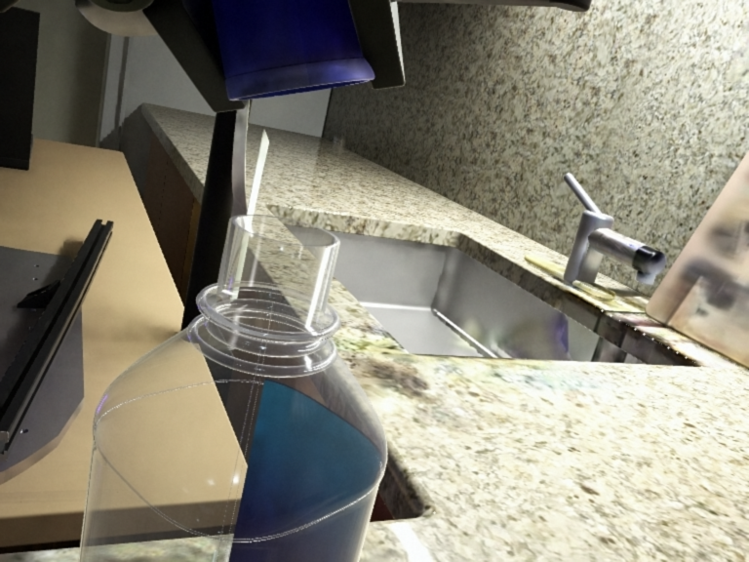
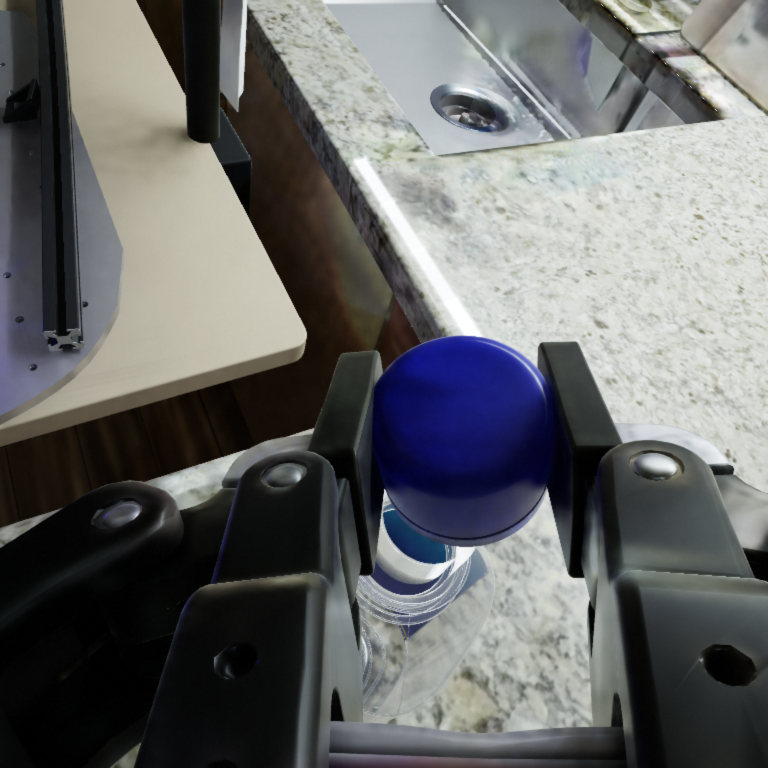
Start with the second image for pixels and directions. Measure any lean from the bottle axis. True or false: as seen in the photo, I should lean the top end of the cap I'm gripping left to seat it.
False
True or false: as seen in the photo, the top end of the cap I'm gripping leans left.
True
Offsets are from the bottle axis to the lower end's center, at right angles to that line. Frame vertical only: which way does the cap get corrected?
Toward the top
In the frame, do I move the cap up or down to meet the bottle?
up
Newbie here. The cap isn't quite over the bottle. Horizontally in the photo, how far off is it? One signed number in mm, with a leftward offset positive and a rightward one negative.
+1.8 mm
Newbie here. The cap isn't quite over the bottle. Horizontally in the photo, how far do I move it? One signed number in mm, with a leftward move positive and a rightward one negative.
-1.8 mm
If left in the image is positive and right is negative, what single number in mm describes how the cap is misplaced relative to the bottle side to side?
+1.8 mm
